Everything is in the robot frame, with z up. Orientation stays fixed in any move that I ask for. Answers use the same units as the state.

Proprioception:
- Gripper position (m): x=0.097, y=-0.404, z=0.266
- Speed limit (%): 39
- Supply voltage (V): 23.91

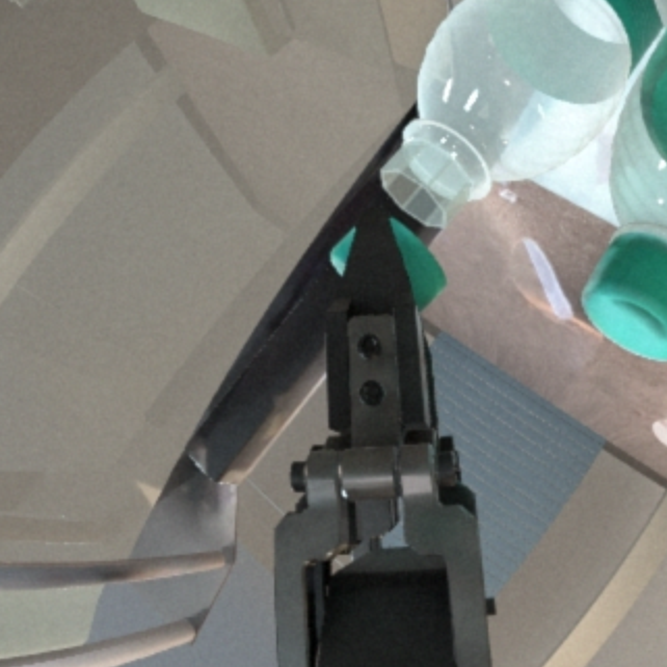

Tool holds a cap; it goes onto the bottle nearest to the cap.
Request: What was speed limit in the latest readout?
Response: 39%
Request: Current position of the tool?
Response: x=0.097, y=-0.404, z=0.266
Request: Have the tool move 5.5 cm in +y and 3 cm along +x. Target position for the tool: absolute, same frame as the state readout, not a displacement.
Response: x=0.127, y=-0.349, z=0.266
